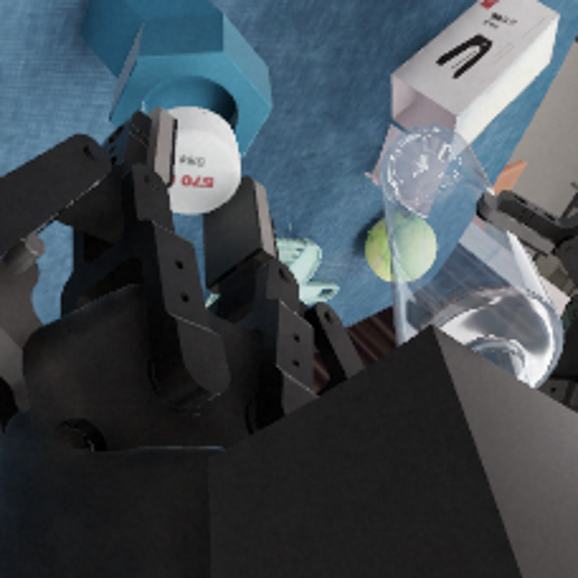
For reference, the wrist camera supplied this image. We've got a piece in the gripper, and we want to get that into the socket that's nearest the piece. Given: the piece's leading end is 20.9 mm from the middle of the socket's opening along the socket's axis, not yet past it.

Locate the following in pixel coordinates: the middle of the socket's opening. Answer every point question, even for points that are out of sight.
(189, 115)
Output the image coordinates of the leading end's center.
(188, 148)
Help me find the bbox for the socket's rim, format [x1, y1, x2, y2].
[141, 75, 238, 152]
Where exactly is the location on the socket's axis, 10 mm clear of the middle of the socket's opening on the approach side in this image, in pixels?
(188, 132)
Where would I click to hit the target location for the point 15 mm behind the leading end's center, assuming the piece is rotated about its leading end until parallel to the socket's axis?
(187, 177)
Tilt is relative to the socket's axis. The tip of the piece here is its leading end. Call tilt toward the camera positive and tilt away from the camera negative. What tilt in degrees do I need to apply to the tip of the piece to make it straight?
+8°
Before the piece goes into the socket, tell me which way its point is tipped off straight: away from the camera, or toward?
Away
